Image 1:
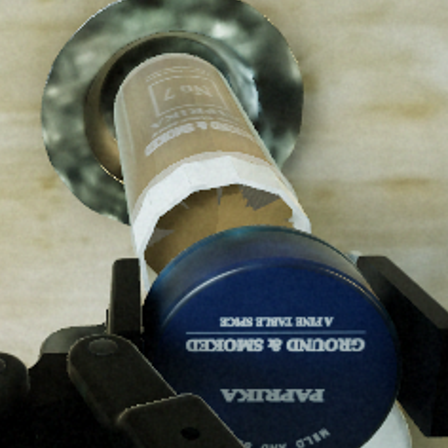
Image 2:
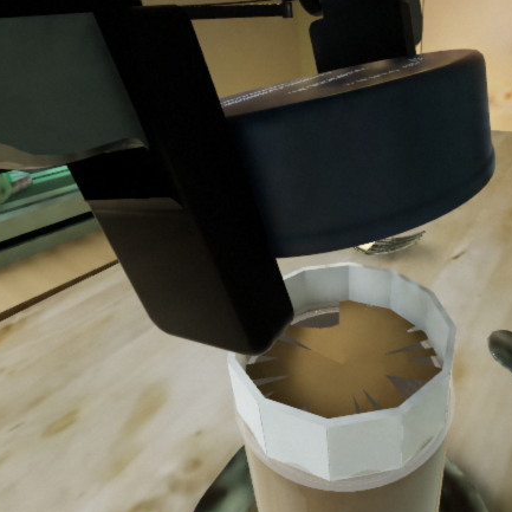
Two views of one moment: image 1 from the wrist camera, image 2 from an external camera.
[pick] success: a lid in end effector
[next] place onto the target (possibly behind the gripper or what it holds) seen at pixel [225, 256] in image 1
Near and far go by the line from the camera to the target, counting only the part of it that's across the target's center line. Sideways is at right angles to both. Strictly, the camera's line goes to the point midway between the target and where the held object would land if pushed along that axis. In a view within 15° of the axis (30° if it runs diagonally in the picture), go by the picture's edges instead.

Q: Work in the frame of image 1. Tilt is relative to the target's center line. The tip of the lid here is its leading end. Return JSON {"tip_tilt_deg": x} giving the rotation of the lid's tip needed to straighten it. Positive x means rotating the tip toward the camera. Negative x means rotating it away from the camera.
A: {"tip_tilt_deg": 10}

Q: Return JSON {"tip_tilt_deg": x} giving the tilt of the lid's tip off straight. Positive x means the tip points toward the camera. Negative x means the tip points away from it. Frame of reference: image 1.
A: {"tip_tilt_deg": -10}

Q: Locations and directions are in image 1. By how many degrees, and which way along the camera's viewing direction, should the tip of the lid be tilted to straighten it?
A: 10° toward the camera
